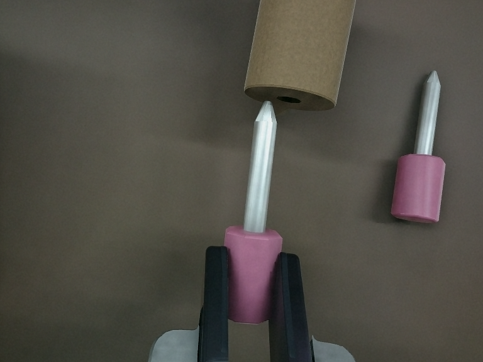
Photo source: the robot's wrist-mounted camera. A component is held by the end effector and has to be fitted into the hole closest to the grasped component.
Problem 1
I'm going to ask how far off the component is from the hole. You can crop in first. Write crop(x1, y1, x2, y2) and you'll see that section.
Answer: crop(170, 60, 310, 200)
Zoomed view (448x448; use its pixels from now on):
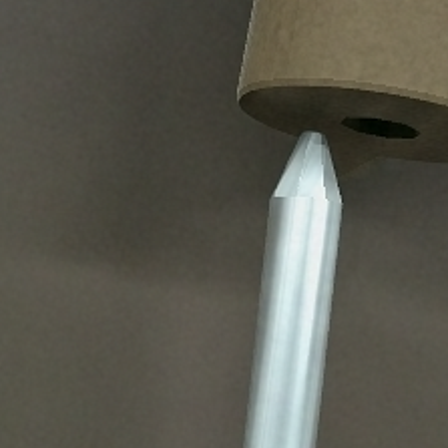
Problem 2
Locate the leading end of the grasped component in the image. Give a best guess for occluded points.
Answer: (313, 132)
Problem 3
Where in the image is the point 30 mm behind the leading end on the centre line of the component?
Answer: (281, 426)
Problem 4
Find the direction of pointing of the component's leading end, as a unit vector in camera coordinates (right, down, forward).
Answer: [0.11, -0.99, -0.04]
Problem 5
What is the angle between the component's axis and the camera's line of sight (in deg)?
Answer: 79.1°
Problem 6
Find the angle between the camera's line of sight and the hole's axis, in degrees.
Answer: 77.9°
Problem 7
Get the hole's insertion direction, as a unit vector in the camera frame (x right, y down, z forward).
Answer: [0.18, -0.98, -0.03]
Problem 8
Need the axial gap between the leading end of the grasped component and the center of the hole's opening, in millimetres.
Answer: 2 mm
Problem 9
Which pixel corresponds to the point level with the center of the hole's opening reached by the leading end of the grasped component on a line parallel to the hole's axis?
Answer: (317, 111)
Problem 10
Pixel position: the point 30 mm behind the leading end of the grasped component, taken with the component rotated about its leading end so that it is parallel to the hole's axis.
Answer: (259, 423)
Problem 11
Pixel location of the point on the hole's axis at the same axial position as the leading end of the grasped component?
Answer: (376, 149)
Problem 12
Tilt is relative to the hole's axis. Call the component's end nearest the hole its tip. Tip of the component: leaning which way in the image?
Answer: Left
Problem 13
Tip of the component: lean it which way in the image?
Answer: Right
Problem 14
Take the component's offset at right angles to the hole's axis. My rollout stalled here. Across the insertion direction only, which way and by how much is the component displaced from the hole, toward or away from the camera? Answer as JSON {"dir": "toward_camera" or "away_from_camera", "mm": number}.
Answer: {"dir": "toward_camera", "mm": 3}
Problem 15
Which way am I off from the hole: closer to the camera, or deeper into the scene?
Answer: Closer to the camera.
